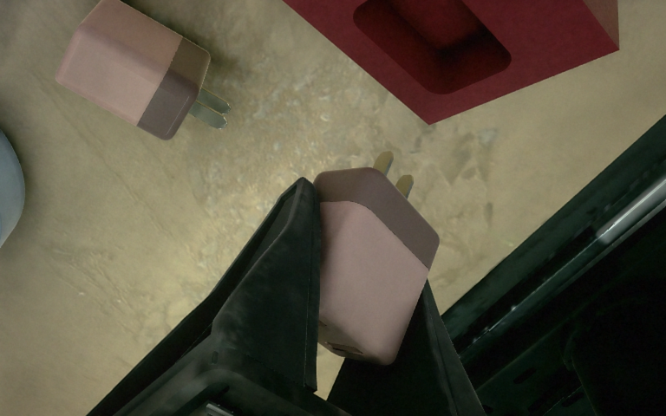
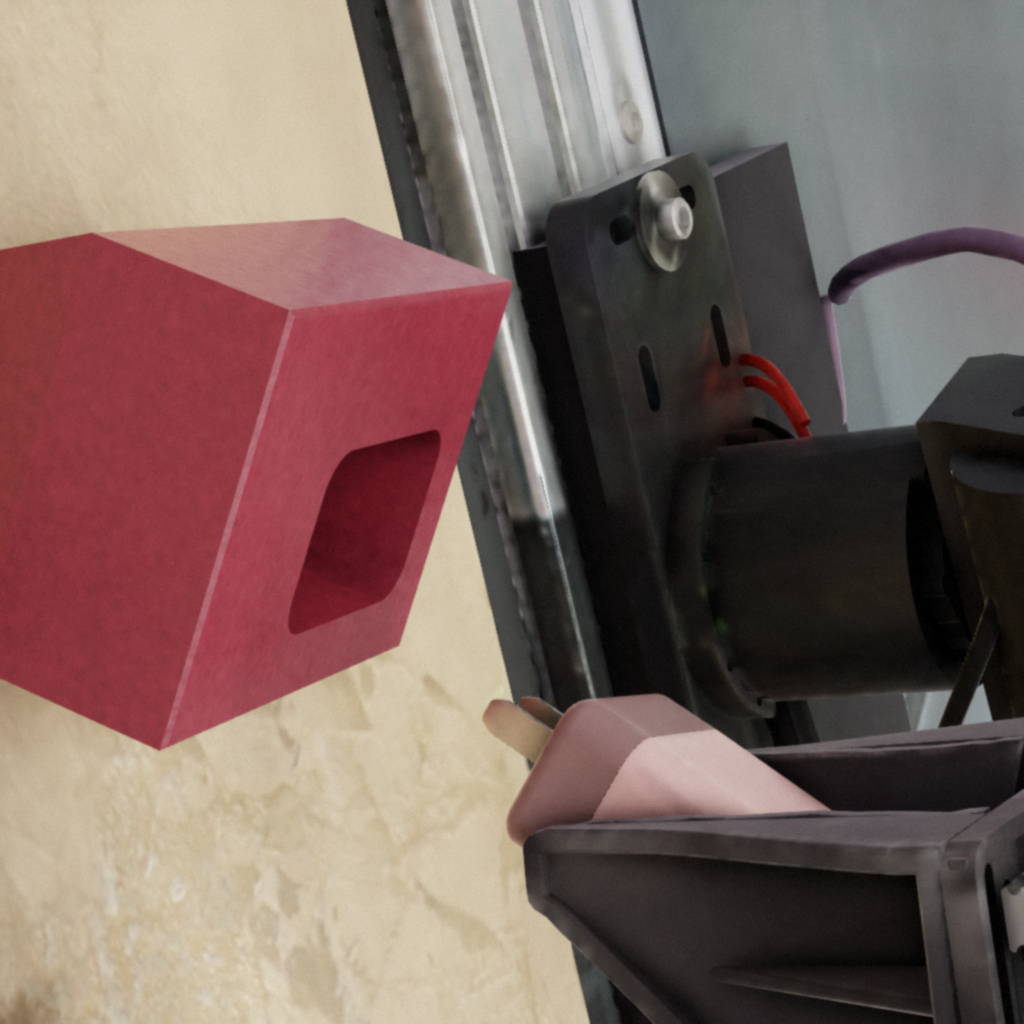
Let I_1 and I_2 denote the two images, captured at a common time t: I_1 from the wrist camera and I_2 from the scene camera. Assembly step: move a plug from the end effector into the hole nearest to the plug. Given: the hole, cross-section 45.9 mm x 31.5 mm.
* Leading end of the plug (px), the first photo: (398, 164)
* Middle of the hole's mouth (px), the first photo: (432, 39)
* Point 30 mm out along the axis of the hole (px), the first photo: (420, 118)
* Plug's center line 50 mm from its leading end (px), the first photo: (341, 298)
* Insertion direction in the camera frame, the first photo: [0.19, -0.87, 0.46]
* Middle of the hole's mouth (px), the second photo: (367, 529)
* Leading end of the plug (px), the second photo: (503, 706)
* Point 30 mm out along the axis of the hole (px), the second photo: (530, 597)
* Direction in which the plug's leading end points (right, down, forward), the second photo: [-0.78, -0.51, 0.37]
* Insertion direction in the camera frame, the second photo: [-0.89, -0.36, 0.29]
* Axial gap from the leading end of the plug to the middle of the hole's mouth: 25.8 mm
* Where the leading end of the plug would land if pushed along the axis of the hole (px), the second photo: (370, 650)
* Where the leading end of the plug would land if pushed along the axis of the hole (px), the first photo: (408, 103)

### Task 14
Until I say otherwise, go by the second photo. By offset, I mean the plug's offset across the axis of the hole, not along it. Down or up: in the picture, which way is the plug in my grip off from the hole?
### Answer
down

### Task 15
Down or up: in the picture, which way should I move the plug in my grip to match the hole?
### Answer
up

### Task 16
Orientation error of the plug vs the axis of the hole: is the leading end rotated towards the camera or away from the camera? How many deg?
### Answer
Away, 5 deg

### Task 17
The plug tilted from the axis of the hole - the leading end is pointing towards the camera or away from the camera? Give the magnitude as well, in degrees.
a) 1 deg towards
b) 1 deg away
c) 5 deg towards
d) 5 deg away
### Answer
d

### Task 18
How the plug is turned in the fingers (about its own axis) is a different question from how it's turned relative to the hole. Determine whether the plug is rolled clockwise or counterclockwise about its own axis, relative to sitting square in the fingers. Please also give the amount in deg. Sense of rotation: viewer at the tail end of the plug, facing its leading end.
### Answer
Clockwise, 12 deg

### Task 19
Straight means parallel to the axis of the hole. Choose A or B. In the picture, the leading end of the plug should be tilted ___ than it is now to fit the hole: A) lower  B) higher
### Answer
A

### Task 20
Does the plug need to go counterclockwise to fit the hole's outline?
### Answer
Yes

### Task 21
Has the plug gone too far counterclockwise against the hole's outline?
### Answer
No

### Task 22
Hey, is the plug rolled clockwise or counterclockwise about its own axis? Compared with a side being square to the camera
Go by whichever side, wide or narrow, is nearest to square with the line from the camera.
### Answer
Counterclockwise

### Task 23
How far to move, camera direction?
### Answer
25.9 mm toward the camera.

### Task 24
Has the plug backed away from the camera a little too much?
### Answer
Yes
